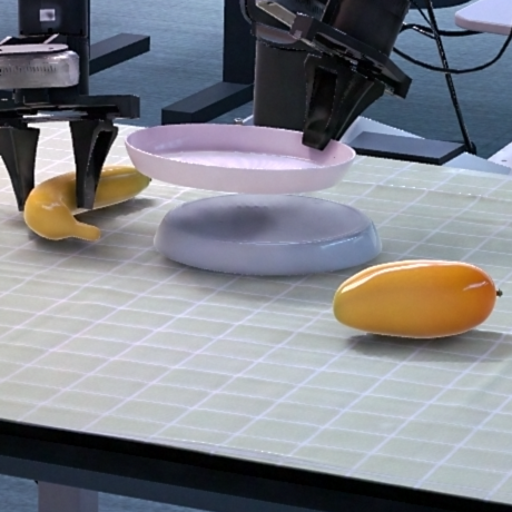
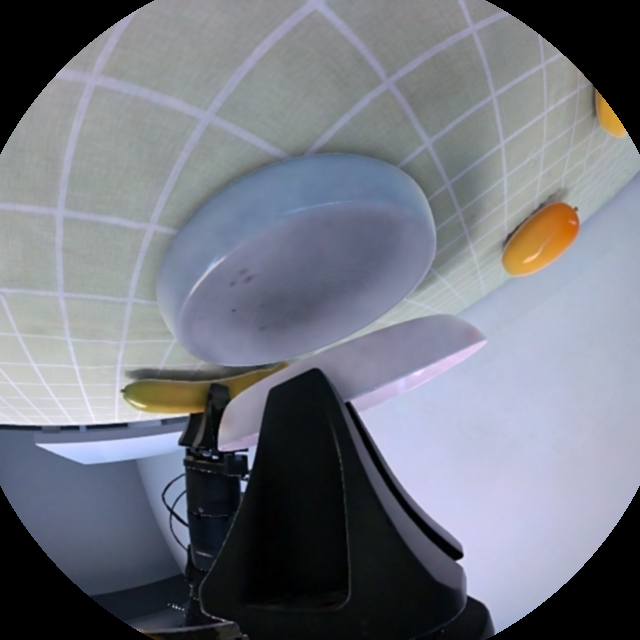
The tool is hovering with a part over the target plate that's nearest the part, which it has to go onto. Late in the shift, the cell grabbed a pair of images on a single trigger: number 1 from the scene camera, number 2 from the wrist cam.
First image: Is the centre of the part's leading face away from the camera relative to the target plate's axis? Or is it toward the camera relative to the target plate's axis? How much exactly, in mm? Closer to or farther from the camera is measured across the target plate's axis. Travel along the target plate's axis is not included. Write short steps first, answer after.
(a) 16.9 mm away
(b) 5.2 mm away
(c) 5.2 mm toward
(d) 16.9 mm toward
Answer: The first image: leading end at (238, 173), target plate at (268, 217)
The second image: leading end at (346, 379), target plate at (318, 313)
Let g be the gap along the axis, d the offset away from the first image's camera, and s the offset to the right in the first image
s ≈ -24.7 mm
In the first image it looks 34.6 mm out along the axis: 0.97 g + 0.26 d = 34.6
In the second image it looks 0.2 mm across the axis (right is positive): -0.83 d + 0.56 s = 0.2
Solving: g = 40.2 mm, d = -16.9 mm
Answer: d
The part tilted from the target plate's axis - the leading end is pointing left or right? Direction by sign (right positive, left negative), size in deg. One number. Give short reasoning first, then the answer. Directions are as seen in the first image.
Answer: Leading end at (238, 173)
20 mm back along its center line: (240, 148)
If it were straight, that would be at (239, 149)
The difference has a component of 1.1 px right
At about 1.26 px/mm, that's 1.1 / 1.26 = 0.9 mm
Its rear end leans asin(0.9 / 20) = 3° that way, so its leading end points left
Answer: -3
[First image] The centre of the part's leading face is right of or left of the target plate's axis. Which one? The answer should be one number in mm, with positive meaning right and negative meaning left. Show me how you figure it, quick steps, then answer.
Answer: Leading end at (238, 173), target plate at (268, 217)
Gap along the axis ≈ 40.3 mm
Pushed straight on, it lands at (237, 222)
Its miss has a component of 30.7 px left
Scale that way ≈ 1.24 px/mm
Offset = 30.7 / 1.24 = 24.8 mm
Answer: -24.8
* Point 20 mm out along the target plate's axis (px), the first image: (269, 193)
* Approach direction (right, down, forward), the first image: [-0.03, 0.96, 0.27]
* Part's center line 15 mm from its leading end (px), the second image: (355, 399)
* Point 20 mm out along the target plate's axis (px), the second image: (331, 342)
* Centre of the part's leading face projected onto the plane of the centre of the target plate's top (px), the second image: (325, 328)
